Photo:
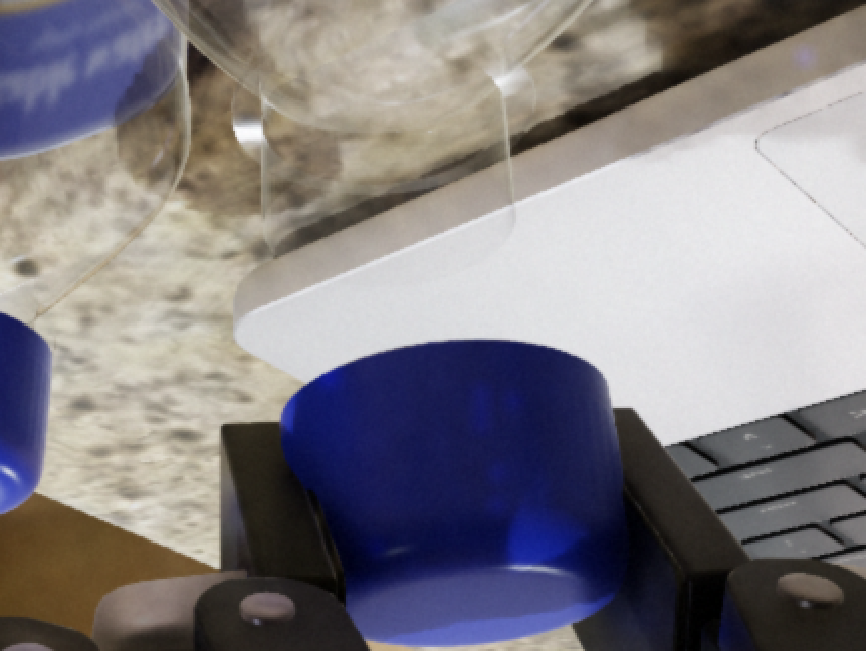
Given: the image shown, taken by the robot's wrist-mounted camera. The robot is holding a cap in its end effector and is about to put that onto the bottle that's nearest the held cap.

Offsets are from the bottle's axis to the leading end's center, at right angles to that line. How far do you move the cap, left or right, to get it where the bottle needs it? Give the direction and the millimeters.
4.2 mm left
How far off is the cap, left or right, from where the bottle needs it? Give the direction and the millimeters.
4.2 mm right
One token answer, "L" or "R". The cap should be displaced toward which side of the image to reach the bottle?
L
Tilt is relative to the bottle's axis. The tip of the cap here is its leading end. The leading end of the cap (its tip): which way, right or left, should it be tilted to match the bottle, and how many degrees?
Right, 3°
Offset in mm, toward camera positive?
-1.9 mm
